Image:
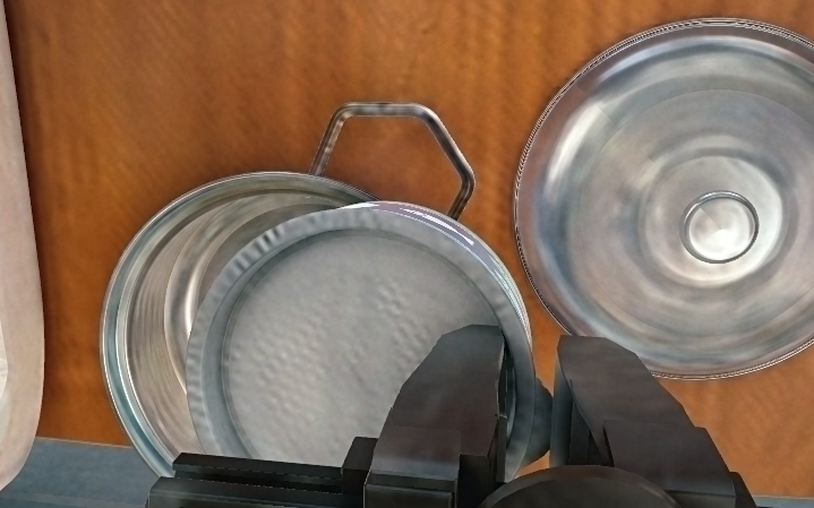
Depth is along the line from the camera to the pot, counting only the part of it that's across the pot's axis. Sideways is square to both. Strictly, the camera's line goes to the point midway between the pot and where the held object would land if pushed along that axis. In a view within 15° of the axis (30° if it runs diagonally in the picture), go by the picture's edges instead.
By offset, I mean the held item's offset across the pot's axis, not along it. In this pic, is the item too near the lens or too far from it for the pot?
Too near
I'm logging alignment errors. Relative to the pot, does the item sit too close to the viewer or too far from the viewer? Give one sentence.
It sits too close to the viewer.
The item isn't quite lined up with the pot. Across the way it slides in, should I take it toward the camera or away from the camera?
away
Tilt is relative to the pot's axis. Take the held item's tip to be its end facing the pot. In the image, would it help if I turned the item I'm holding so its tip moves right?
No
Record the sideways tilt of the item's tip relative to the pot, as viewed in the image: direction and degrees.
Right, 5°
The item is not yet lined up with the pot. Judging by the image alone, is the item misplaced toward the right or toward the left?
Toward the right
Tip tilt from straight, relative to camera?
6° away from the camera.
